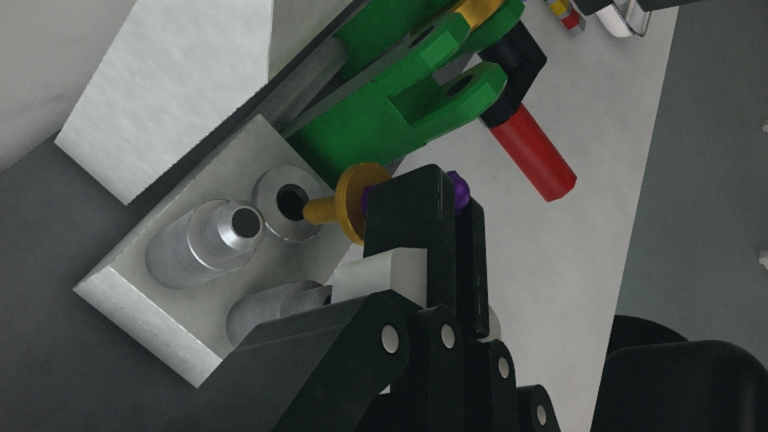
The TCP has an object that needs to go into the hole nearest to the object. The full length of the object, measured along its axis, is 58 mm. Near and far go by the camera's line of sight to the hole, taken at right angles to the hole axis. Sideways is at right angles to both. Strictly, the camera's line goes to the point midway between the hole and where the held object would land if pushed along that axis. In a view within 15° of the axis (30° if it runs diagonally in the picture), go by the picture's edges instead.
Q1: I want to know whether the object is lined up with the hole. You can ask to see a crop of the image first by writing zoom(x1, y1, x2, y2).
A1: zoom(250, 130, 400, 280)
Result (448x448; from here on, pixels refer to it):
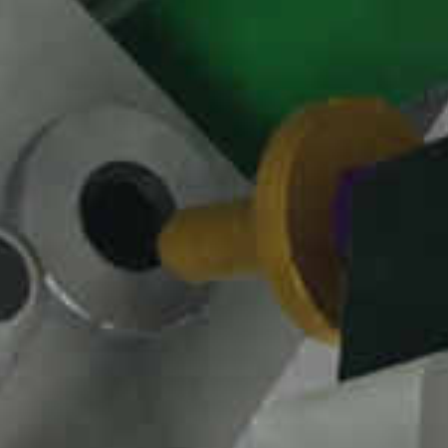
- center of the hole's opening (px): (130, 216)
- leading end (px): (173, 246)
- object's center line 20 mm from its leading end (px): (311, 228)
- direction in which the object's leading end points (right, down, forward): [-0.76, 0.09, 0.65]
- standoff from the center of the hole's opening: 7.4 mm
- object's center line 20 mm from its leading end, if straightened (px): (283, 196)
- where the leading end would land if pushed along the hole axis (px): (137, 263)
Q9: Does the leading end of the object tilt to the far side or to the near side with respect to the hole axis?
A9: near side
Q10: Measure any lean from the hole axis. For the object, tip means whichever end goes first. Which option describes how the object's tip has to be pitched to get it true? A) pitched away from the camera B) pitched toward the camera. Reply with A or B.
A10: A
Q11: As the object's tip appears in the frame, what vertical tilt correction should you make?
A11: Tip tilted down
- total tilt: 13°
